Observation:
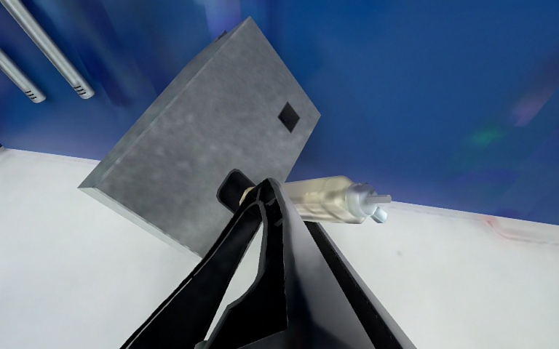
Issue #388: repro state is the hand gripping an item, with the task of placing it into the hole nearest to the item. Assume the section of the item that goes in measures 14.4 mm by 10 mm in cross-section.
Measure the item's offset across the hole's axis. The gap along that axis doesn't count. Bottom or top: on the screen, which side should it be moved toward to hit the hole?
top
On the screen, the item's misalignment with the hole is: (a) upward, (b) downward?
(b) downward
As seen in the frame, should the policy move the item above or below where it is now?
Above
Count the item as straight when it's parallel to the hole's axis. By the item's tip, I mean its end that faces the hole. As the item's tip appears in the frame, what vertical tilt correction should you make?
Tip tilted up
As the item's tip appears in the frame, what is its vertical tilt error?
Tip tilted down
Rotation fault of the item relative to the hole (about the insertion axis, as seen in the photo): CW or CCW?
CCW
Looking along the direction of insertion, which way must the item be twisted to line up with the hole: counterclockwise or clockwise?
clockwise
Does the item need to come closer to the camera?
Yes.
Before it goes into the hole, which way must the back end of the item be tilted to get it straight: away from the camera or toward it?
The back end must be tilted 6° away from the camera.
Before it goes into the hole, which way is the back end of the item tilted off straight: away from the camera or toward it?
The back end is tilted 6° toward the camera.
